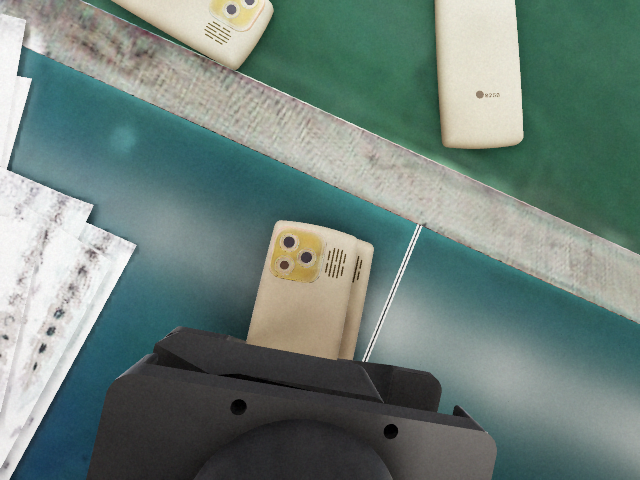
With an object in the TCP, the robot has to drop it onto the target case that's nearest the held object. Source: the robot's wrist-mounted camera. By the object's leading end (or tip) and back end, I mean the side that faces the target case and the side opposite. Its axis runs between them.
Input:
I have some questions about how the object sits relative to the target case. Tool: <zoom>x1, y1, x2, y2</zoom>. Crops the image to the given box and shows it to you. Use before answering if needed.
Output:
<zoom>100, 110, 470, 480</zoom>
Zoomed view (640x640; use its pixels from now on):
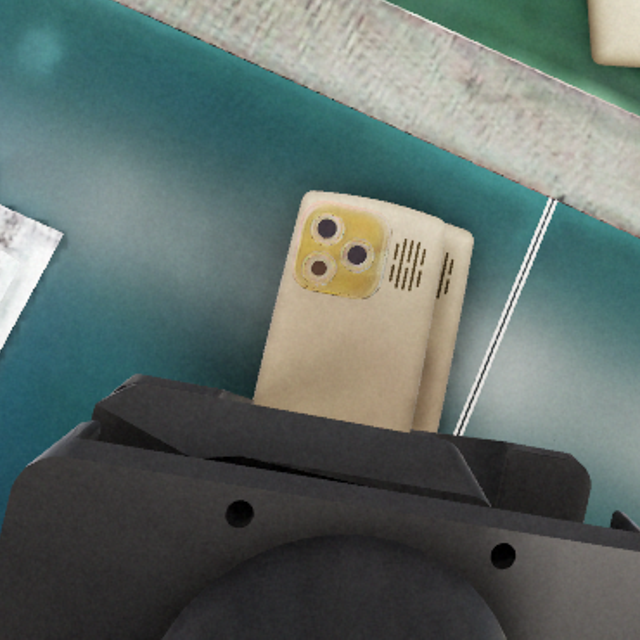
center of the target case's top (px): (369,396)
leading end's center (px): (337,391)
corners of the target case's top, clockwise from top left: (341,208), (467,233), (398,587), (269,563)
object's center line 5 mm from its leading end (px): (337,396)
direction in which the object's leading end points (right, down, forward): [-0.11, 0.02, 0.99]
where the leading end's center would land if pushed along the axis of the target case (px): (338,388)
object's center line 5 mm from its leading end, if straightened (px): (336,396)
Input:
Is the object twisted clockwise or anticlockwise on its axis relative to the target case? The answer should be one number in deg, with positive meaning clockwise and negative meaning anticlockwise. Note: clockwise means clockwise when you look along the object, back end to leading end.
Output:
0
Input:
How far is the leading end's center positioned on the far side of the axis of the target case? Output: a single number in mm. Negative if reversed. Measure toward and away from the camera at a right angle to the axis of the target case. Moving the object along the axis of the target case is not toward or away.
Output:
-2
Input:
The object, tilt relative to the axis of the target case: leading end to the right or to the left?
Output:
left
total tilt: 4 degrees
